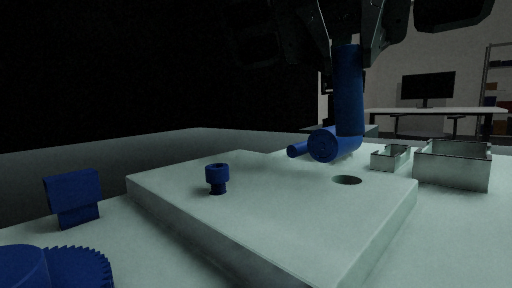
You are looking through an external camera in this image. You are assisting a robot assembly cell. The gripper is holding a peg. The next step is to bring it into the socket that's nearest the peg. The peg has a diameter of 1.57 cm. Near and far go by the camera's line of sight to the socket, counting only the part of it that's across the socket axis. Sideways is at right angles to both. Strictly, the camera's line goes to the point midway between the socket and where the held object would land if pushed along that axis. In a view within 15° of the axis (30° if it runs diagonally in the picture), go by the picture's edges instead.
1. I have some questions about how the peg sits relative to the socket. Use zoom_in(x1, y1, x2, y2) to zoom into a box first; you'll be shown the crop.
zoom_in(230, 20, 450, 240)
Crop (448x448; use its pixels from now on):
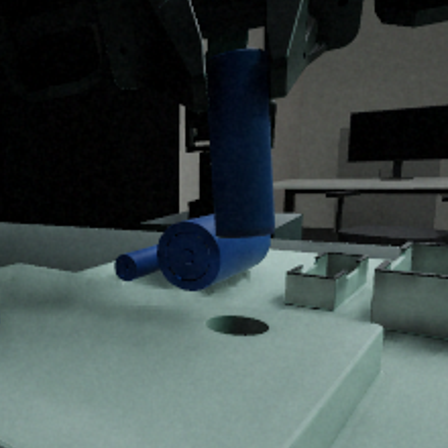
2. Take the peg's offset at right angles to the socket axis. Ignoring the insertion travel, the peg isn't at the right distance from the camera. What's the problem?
It's too far from the camera.
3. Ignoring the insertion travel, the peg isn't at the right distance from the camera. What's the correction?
Bring it closer to the camera.
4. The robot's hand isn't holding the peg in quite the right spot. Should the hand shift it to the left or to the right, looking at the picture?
It should shift it to the left.
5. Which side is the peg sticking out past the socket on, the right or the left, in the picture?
right
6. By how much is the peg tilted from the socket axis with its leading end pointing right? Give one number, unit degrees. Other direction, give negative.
+5
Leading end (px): (244, 235)
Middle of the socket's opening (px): (236, 324)
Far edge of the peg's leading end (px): (244, 233)
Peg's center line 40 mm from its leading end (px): (236, 91)
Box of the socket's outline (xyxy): [205, 315, 268, 335]
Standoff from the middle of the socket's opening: 24.7 mm
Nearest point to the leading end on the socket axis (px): (238, 238)
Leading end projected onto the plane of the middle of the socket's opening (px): (242, 319)
